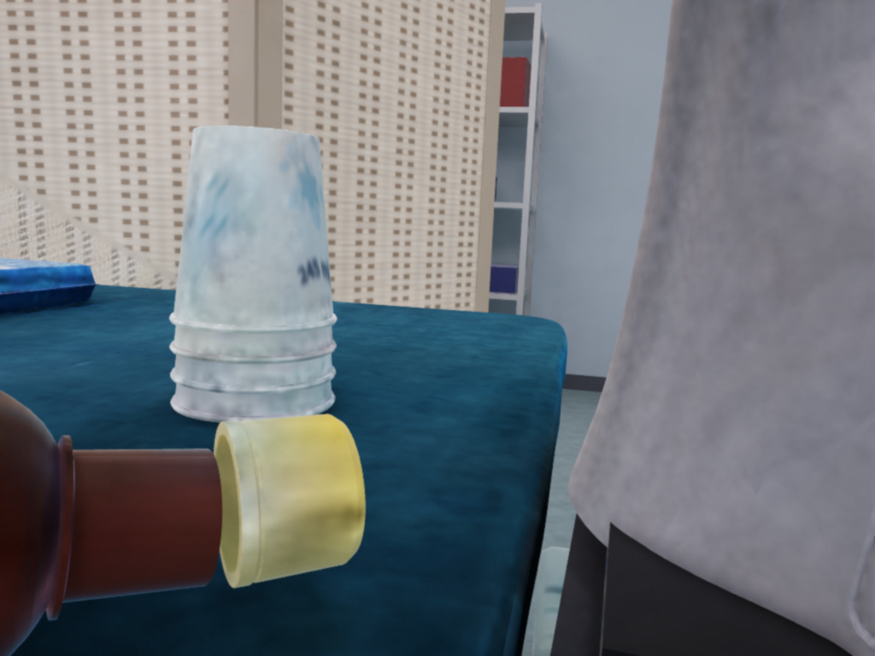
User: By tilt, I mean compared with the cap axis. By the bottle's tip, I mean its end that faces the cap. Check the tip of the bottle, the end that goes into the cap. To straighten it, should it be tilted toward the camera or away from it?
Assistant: Toward the camera
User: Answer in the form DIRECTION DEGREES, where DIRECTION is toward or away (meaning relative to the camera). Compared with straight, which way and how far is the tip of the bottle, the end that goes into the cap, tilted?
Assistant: away 7.2
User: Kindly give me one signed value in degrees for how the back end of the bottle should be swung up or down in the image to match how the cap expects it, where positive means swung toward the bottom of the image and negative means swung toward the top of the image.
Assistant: +4.5°
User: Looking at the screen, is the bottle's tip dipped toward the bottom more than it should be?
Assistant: Yes
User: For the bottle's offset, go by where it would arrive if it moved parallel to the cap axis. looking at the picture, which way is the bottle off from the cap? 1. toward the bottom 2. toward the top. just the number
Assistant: 1
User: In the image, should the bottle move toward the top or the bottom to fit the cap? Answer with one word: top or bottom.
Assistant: top
